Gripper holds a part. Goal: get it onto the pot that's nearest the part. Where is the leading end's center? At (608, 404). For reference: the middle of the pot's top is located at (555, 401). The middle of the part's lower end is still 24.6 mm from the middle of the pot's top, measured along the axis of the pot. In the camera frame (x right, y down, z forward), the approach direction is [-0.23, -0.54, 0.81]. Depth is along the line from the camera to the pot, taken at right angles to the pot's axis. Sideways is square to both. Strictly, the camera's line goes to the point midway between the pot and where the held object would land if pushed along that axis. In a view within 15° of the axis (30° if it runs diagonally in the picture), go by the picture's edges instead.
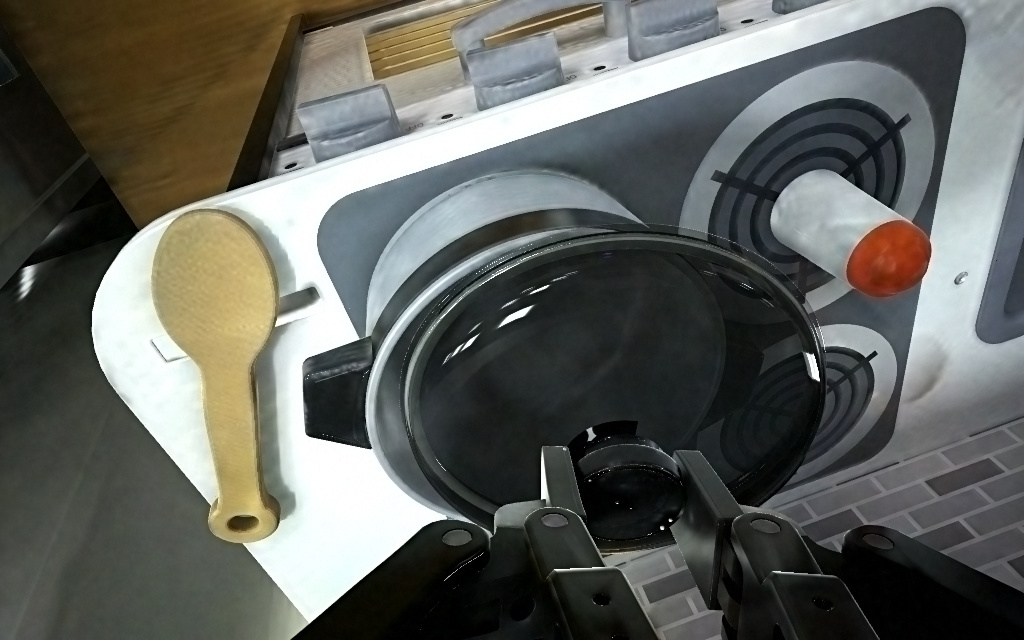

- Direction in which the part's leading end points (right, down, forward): [-0.01, -0.60, 0.80]
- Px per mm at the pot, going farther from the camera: 2.2
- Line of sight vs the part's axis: 46 degrees
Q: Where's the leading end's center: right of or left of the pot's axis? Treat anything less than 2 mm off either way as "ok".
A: Right
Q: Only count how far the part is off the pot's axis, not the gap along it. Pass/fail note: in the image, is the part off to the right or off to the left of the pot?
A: Off to the right
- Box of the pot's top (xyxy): [365, 231, 728, 527]
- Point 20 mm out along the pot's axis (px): (574, 442)
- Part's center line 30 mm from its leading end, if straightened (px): (650, 481)
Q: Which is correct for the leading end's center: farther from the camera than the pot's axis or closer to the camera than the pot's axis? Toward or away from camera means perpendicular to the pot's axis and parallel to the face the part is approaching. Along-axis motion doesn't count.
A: Closer
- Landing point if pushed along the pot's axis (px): (580, 354)
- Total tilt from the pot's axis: 13 degrees
